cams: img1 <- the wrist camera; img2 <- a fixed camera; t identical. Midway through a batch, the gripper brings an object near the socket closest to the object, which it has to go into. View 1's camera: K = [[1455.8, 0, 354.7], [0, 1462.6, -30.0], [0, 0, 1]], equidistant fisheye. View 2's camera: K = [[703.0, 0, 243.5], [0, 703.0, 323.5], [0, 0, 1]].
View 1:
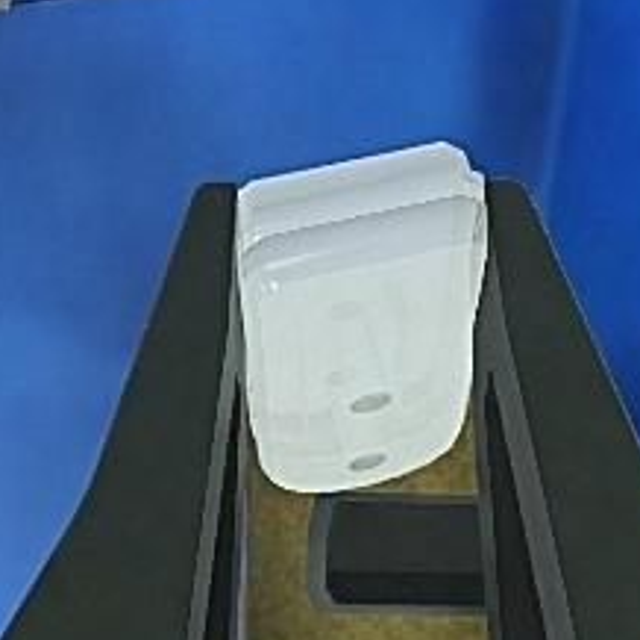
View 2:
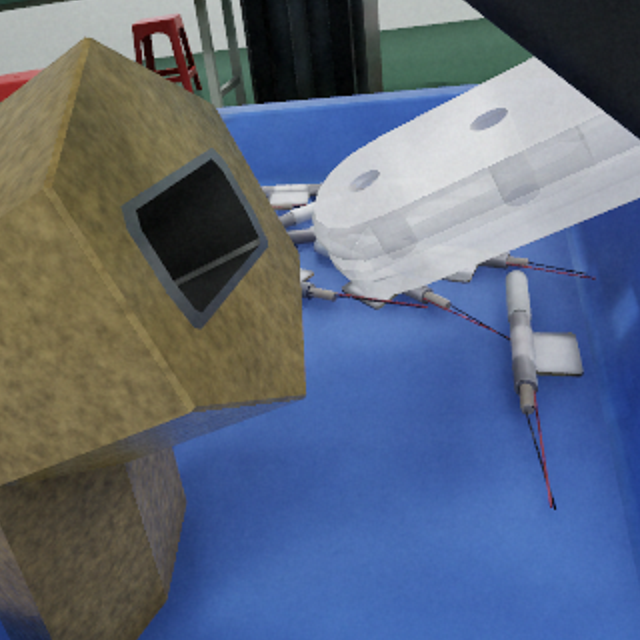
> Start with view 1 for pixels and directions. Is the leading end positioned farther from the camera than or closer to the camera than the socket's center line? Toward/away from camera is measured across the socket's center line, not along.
Farther
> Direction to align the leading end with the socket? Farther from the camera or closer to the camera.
Closer
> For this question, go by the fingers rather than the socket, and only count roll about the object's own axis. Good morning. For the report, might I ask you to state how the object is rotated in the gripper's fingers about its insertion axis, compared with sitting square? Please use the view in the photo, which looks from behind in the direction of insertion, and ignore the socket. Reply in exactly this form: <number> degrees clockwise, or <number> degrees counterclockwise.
13 degrees counterclockwise
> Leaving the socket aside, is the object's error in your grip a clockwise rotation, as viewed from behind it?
No
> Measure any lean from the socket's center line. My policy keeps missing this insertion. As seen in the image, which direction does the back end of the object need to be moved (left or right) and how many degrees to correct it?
Right, 4 degrees
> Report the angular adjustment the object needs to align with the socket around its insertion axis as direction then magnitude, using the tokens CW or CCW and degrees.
CW 15
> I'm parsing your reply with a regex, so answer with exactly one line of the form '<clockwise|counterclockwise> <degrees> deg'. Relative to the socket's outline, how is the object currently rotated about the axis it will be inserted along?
counterclockwise 15 deg
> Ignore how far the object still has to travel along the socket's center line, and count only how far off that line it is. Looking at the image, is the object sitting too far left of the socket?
Yes
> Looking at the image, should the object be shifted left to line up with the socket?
No
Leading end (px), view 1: (354, 447)
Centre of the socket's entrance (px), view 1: (432, 553)
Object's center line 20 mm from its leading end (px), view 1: (356, 365)
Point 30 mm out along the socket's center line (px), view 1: (471, 455)
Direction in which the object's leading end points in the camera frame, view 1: [-0.01, 0.67, 0.74]
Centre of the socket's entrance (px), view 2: (206, 228)
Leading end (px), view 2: (326, 241)
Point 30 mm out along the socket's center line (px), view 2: (461, 92)
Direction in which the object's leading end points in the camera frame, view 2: [-0.83, 0.36, 0.42]
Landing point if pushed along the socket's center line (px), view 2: (270, 268)
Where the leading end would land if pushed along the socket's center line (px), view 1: (348, 474)
